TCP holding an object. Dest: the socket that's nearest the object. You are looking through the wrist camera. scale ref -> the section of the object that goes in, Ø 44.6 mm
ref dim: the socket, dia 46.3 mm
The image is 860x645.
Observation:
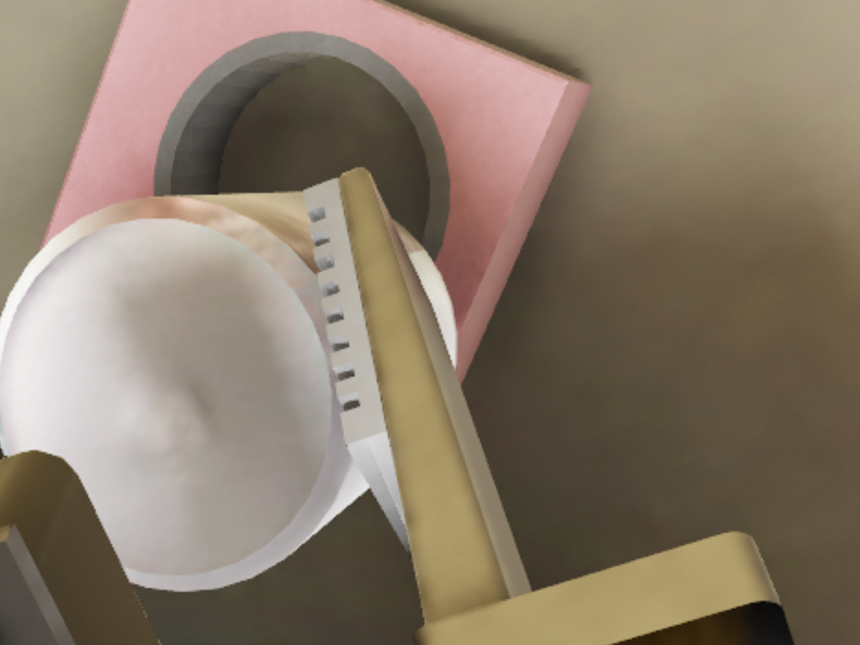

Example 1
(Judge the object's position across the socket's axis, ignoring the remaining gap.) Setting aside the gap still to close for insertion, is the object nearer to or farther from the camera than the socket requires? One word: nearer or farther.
nearer
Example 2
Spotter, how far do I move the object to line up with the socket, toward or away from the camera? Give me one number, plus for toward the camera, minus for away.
-7.5 mm
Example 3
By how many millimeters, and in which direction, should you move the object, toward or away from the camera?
7.5 mm away from the camera
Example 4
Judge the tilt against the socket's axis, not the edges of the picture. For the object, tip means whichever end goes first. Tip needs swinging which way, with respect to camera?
Toward the camera.
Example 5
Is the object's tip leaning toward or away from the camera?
It's leaning away from the camera.
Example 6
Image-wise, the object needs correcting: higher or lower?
Higher
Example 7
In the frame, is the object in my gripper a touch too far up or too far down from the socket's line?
down
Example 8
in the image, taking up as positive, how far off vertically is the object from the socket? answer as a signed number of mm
-23.3 mm
